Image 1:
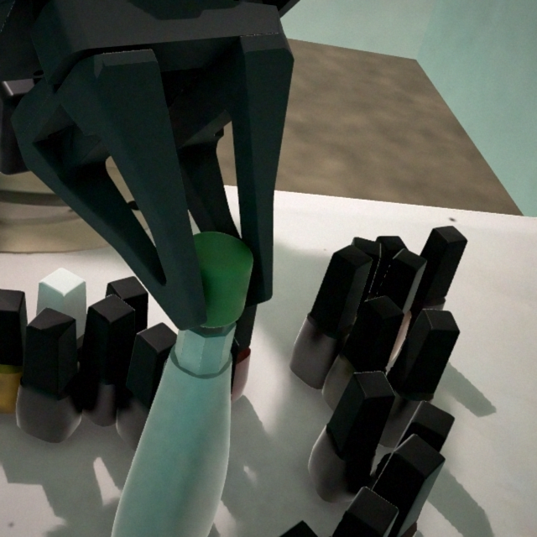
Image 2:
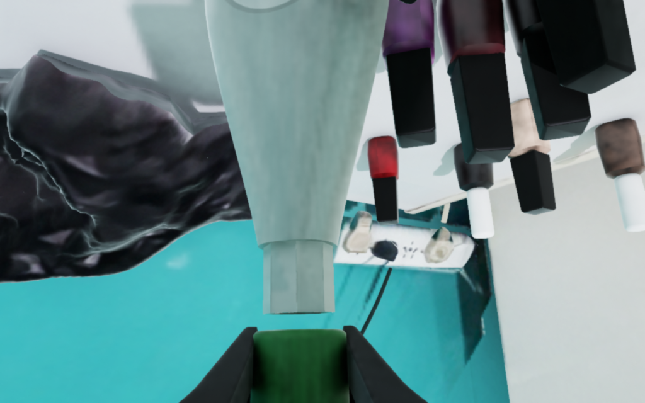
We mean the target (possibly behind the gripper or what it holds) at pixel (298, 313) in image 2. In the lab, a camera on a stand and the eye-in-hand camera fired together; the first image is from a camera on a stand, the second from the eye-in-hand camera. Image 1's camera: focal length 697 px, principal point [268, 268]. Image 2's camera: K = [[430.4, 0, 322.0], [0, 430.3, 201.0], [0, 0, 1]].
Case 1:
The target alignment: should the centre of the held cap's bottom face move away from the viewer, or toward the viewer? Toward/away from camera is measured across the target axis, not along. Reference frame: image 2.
Away
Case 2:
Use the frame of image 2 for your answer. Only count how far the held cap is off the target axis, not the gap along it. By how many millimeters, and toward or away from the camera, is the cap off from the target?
1.9 mm toward the camera.
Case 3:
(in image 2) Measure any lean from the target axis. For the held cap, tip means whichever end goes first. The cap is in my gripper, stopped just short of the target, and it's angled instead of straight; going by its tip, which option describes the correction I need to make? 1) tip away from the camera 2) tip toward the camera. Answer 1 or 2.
2
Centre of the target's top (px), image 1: [208, 319]
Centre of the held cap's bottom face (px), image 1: [207, 306]
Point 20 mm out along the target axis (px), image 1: [218, 271]
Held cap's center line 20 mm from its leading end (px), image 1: [215, 256]
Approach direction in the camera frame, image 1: [-0.20, 0.78, 0.60]
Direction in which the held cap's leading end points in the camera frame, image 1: [-0.17, 0.79, 0.59]
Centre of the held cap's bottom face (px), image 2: [299, 330]
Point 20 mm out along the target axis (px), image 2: [299, 400]
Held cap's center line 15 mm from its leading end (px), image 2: [300, 397]
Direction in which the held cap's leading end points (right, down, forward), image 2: [-0.02, -0.95, 0.31]
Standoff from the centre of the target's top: 0.40 cm
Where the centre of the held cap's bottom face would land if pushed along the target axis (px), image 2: [299, 313]
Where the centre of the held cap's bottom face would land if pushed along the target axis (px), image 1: [205, 315]
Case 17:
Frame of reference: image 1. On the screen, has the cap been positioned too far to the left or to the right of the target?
It has been positioned too far to the left.
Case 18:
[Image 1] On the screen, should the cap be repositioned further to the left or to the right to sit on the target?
It should be repositioned further to the right.
